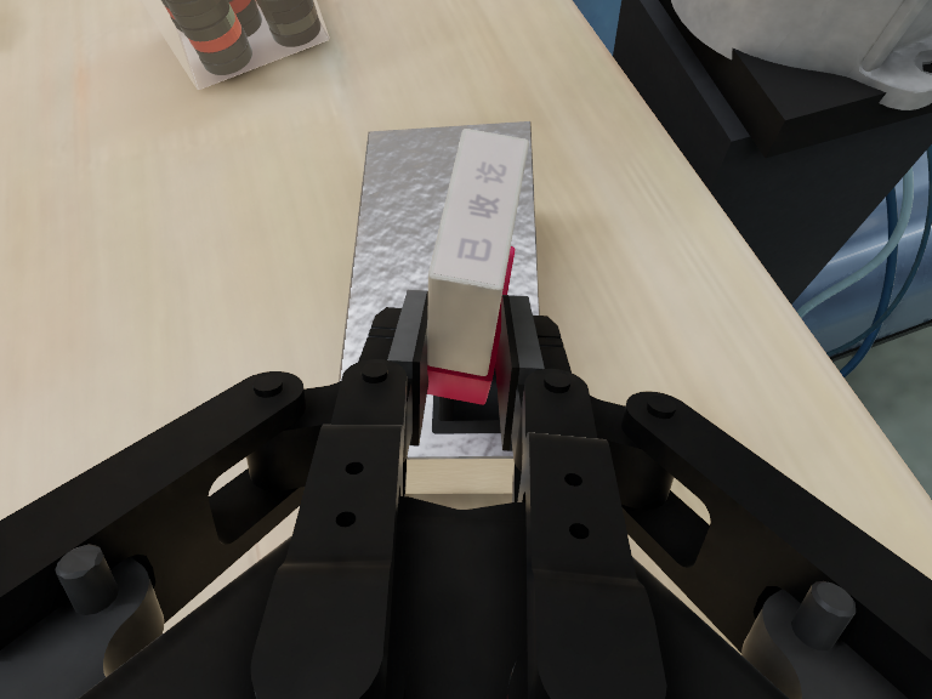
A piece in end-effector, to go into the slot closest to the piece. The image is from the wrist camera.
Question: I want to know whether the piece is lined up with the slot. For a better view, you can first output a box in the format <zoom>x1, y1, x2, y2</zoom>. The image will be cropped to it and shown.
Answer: <zoom>180, 30, 650, 500</zoom>
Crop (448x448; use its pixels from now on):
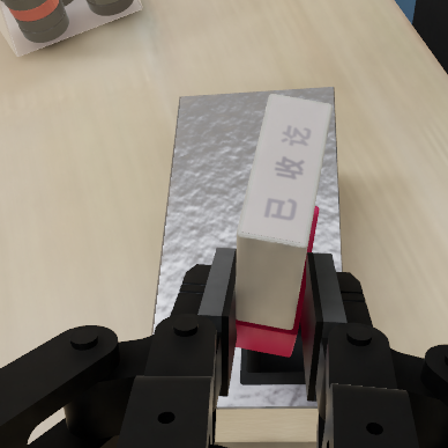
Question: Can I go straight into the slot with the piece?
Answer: No. Tilt the piece's top 7 deg to the left and 6 deg further from the camera, pivoting on its bottom. Roll it 10 deg anticlockwise, as seen from its top. Then guide it straight in.
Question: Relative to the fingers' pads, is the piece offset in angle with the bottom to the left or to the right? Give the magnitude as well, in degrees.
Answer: left, 1 deg
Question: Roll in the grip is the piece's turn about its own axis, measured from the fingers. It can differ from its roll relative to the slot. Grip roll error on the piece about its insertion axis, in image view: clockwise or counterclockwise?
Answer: clockwise
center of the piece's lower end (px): [273, 292]
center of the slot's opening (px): [276, 314]
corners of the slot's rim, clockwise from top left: [250, 263], [305, 261], [306, 371], [246, 372]
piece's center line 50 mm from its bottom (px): [282, 206]
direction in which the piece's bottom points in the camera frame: [-0.04, 0.35, 0.94]
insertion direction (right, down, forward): [0.10, 0.42, 0.90]
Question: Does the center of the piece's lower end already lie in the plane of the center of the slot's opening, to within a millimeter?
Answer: no
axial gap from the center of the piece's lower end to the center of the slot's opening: 0.0167 m
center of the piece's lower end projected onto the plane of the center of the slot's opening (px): [277, 314]
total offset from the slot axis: 0.0003 m
